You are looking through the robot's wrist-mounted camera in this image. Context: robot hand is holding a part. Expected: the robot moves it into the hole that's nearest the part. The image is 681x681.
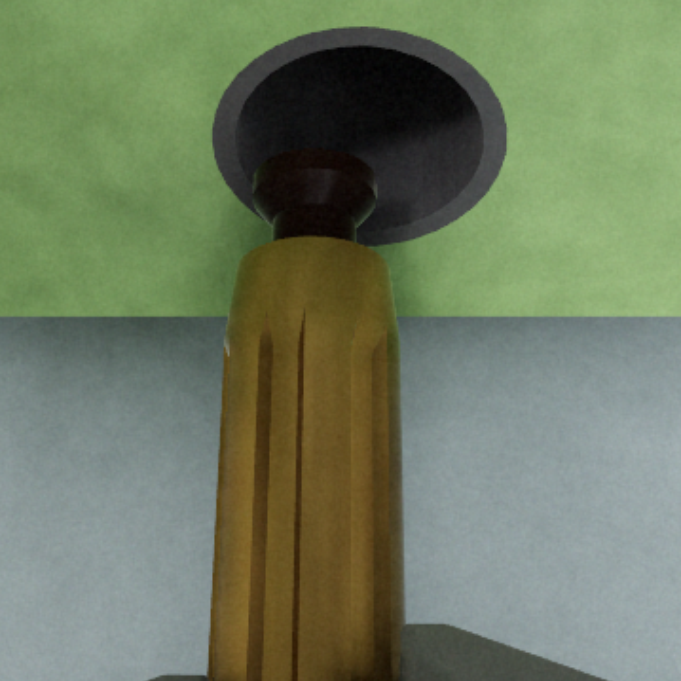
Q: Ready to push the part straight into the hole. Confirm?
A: Not yet. Swing the part's back end 15.4 degrees closer to the camera, pivoting on its leading end. Shift the part 3 mm right. Then guide it straight in.
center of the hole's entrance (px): (359, 143)
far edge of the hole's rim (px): (356, 231)
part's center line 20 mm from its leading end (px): (309, 476)
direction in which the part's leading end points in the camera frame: [0.01, -0.82, 0.58]
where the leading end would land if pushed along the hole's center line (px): (315, 163)
